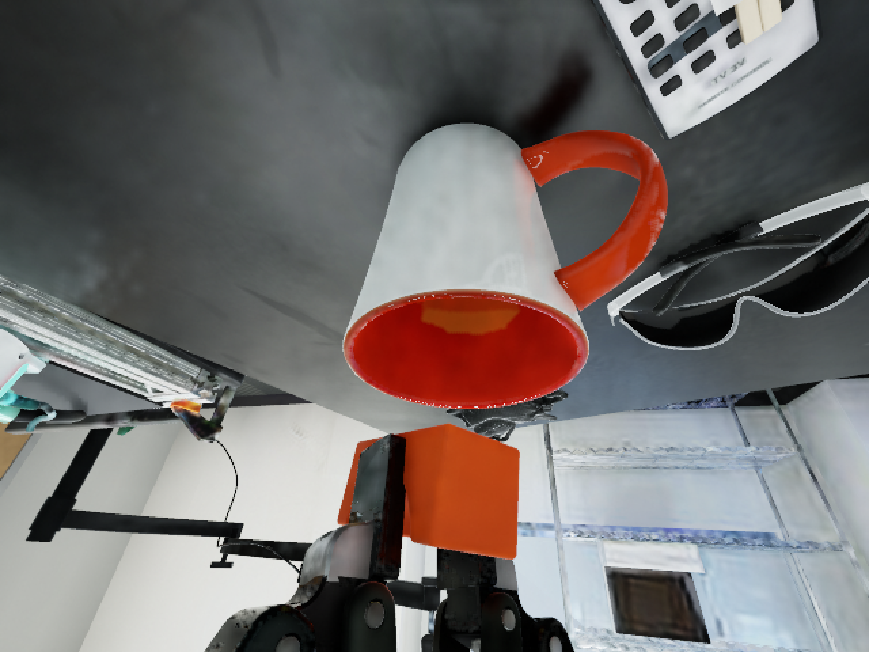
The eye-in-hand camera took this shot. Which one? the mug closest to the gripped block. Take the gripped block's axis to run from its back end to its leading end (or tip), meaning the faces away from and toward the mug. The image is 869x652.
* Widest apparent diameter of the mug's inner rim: 227 px
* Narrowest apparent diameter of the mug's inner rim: 108 px

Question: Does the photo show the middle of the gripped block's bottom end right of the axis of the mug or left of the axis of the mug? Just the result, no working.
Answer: Left

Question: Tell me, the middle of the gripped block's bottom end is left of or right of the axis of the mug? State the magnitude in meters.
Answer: 0.012 m left

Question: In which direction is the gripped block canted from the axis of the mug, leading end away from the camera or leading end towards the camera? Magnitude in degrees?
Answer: 3° towards

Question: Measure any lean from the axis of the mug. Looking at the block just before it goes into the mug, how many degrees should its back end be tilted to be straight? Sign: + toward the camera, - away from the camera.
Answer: +3°
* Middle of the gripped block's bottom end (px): (428,444)
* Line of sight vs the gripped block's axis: 78°
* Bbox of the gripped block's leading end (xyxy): [356, 421, 522, 458]
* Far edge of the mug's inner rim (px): (458,407)
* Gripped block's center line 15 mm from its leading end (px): (421,489)
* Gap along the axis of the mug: 0.027 m

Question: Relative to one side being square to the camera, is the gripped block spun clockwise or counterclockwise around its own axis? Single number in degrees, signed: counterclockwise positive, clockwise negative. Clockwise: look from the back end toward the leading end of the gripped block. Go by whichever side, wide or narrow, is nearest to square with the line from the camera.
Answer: -33

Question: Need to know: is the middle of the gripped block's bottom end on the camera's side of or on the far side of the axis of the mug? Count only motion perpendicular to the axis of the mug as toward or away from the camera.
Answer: Far side

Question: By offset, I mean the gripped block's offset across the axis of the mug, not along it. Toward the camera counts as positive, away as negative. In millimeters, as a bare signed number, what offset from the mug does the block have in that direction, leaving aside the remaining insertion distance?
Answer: -9
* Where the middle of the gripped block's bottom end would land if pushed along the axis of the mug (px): (432,376)
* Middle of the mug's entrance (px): (462,367)
